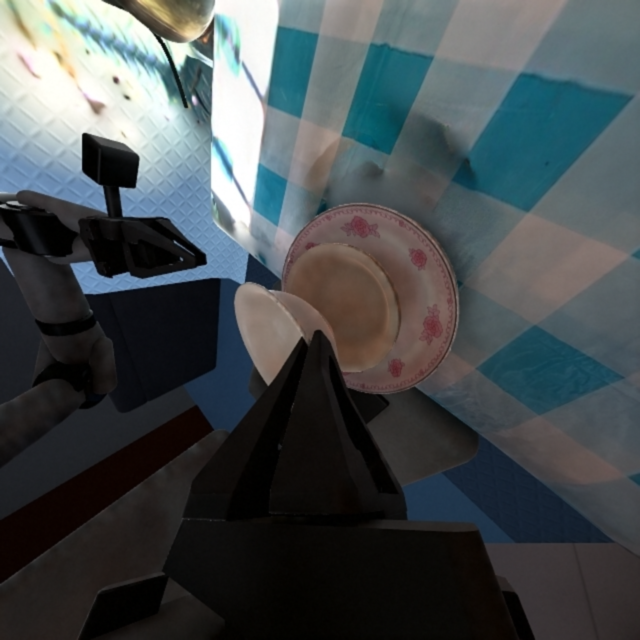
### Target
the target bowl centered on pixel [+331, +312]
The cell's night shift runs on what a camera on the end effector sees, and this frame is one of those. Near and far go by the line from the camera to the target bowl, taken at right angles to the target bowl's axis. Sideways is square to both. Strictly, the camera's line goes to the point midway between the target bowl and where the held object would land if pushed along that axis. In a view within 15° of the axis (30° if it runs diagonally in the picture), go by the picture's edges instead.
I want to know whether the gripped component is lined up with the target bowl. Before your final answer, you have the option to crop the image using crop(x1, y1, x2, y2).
crop(180, 120, 460, 400)
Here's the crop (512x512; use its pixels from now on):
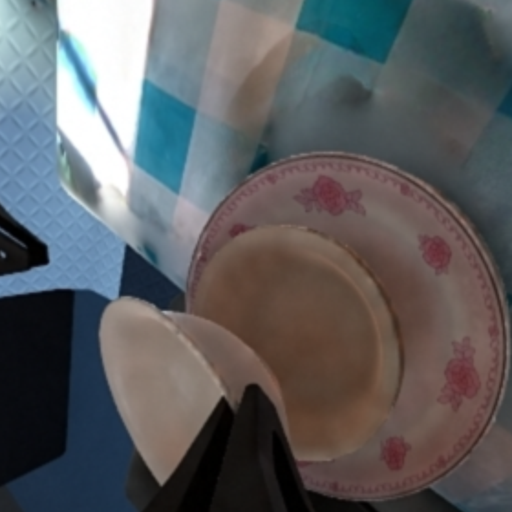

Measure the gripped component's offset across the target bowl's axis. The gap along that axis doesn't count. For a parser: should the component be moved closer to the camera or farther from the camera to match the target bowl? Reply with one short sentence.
It should be moved closer to the camera.

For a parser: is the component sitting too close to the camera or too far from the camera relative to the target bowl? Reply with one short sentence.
It is too far from the camera.

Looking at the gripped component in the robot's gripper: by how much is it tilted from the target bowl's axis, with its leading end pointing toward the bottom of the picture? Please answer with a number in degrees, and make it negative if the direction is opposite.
-1

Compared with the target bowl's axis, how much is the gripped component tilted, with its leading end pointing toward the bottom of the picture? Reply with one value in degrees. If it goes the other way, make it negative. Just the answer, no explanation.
-1

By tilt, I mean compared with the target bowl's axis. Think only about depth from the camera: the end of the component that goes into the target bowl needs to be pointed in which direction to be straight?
Away from the camera

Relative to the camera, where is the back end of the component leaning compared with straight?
Away from the camera

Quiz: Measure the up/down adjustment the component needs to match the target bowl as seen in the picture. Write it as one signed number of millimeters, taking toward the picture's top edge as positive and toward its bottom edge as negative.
+8 mm

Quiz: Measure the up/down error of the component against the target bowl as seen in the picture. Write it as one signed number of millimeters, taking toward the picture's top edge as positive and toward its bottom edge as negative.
-8 mm

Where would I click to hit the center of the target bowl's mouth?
[277, 352]

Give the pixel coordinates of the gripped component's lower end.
[247, 388]

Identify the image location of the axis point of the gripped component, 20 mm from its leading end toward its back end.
[214, 407]

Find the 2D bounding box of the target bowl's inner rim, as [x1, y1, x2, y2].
[199, 234, 389, 452]

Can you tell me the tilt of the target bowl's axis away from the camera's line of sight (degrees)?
39°

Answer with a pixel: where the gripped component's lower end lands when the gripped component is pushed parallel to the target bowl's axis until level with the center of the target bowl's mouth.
[264, 378]

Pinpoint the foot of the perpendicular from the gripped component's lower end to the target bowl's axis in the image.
[259, 361]

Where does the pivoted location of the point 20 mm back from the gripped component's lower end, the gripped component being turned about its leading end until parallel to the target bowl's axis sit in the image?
[218, 404]

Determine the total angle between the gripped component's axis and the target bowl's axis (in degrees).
11°
